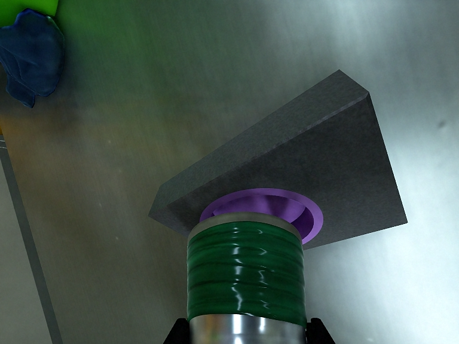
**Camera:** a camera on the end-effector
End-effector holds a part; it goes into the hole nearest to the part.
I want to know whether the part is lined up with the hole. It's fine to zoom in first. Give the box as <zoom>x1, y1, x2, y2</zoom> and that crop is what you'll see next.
<zoom>70, 64, 350, 344</zoom>
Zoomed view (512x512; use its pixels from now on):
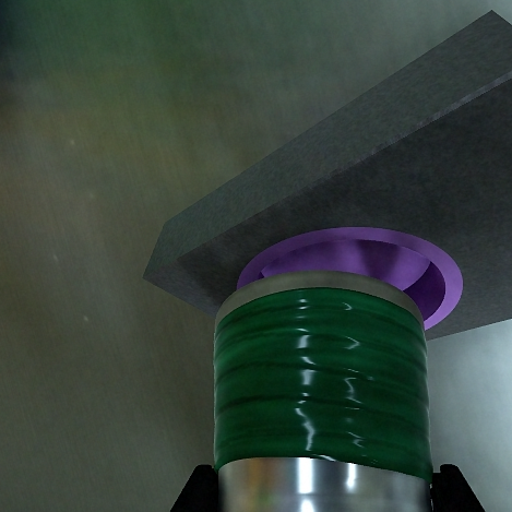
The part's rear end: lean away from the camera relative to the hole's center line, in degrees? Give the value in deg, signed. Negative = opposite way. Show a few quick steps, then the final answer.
If it were straight, the part would be seen about 64° from end-on
It's seen about 63° from end-on
Its rear end leans 64 - 63 = 1° toward the camera, so its leading end points away from the camera
=> -1
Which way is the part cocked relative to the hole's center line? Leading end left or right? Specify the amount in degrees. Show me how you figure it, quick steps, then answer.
Leading end at (317,329)
30 mm back along its center line: (320,458)
If it were straight, that would be at (320,458)
The difference has a component of 0.1 px right
At about 4.51 px/mm, that's 0.1 / 4.51 = 0.0 mm
Its rear end leans asin(0.0 / 30) = 0° that way
=> 0°
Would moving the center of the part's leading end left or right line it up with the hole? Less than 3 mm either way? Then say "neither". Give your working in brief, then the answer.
Leading end at (317,329), hole at (346,300)
Gap along the axis ≈ 11.6 mm
Pushed straight in, it lands at (316,293)
Its miss has a component of 28.8 px left
Scale that way ≈ 3.21 px/mm
Offset = 28.8 / 3.21 = 9.0 mm
=> right
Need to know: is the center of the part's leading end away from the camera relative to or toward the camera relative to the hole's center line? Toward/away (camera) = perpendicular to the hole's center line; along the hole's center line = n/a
toward
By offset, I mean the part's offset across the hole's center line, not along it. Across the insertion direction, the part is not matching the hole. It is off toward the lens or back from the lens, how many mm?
Toward the lens, 4.9 mm.
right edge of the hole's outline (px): (444,297)
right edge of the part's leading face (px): (421,327)
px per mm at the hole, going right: 3.2
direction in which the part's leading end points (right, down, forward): [0.04, -0.67, 0.74]
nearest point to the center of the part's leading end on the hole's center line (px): (349,336)
